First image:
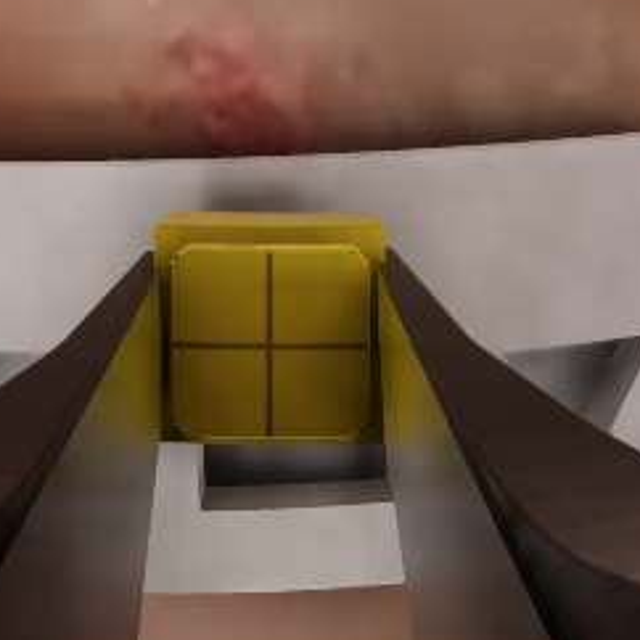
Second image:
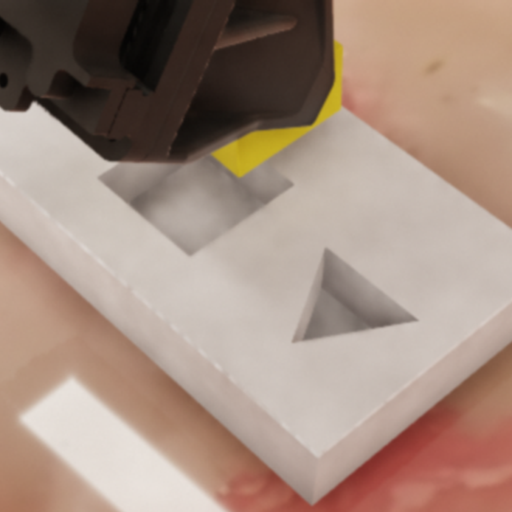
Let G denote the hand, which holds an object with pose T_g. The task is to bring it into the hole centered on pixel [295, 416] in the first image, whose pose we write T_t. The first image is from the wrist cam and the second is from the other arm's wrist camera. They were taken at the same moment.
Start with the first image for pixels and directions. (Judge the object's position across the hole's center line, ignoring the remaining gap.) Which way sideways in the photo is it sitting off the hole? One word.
left

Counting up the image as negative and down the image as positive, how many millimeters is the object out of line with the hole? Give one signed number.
-19.2 mm

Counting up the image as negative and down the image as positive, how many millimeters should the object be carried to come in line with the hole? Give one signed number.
+19.2 mm

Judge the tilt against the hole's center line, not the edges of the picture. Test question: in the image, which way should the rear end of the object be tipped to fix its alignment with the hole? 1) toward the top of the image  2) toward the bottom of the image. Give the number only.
1

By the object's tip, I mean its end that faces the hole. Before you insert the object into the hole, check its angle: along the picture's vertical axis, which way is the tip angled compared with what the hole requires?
Up

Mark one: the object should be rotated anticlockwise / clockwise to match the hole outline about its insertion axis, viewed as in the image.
anticlockwise

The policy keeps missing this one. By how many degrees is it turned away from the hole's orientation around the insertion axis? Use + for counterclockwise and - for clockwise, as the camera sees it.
-3°

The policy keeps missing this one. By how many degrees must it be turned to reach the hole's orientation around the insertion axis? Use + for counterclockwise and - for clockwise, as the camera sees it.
3°
